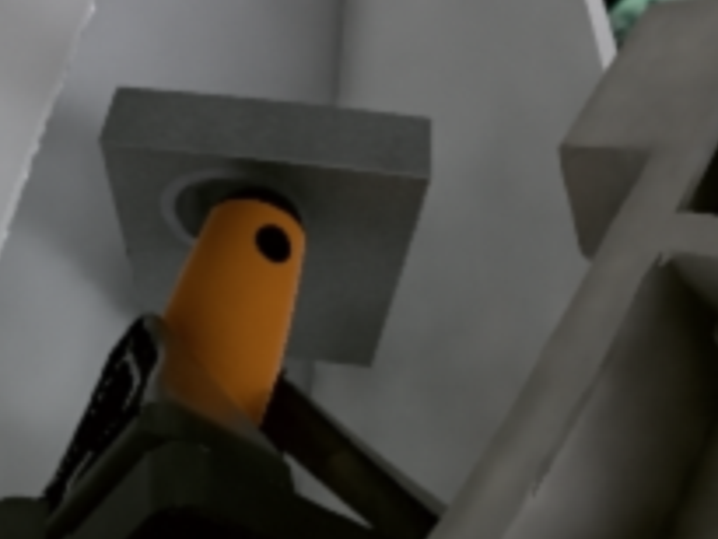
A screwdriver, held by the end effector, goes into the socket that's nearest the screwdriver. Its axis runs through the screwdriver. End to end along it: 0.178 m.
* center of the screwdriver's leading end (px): [263, 210]
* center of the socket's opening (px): [233, 215]
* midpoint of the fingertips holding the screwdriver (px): [204, 368]
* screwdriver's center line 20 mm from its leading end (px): [240, 281]
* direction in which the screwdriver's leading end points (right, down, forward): [0.26, -0.79, 0.56]
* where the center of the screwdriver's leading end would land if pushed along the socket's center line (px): [264, 204]
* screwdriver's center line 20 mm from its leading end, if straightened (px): [251, 285]

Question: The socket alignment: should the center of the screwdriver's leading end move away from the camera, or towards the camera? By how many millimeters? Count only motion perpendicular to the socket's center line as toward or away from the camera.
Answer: 6.6 mm away

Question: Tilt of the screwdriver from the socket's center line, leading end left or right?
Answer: right

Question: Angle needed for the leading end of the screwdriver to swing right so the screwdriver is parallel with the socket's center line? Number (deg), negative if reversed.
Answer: -7
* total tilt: 7°
